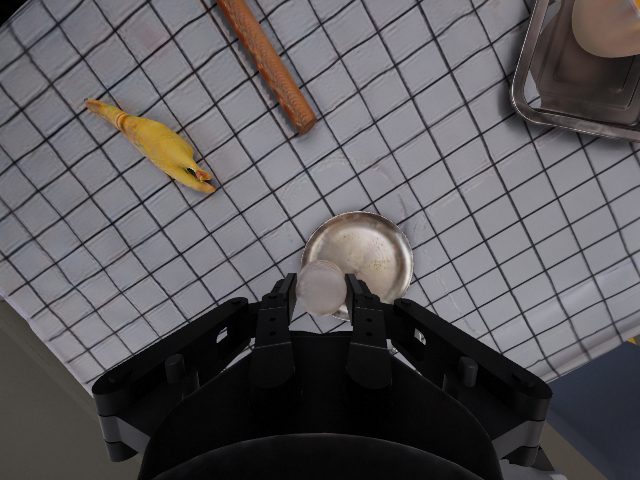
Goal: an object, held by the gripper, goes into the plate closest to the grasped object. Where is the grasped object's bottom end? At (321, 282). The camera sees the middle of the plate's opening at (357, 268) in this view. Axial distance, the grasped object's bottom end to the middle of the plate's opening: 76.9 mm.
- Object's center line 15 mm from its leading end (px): (321, 290)
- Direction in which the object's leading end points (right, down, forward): [0.01, -0.19, 0.98]
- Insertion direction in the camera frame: [0.01, -0.15, 0.99]
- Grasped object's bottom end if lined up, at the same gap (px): (375, 296)
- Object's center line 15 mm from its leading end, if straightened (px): (321, 289)
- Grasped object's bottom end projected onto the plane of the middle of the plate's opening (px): (321, 259)
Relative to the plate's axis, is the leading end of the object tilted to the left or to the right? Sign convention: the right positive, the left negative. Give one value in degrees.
1
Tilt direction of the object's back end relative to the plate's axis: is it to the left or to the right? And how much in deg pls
1 degree left
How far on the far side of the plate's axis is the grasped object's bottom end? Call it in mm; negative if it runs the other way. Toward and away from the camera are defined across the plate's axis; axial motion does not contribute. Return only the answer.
-25.8
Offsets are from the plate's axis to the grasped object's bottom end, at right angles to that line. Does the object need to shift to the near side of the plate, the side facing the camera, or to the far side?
far
